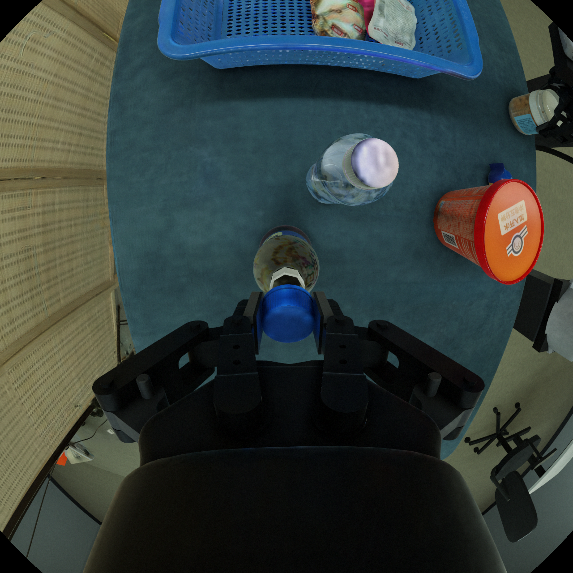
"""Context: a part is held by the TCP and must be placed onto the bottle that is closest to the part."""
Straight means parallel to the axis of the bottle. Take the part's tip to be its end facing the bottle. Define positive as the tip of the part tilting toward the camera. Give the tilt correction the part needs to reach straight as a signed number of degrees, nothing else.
-17

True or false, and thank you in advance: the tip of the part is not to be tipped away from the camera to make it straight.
False

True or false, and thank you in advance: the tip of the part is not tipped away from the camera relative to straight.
True
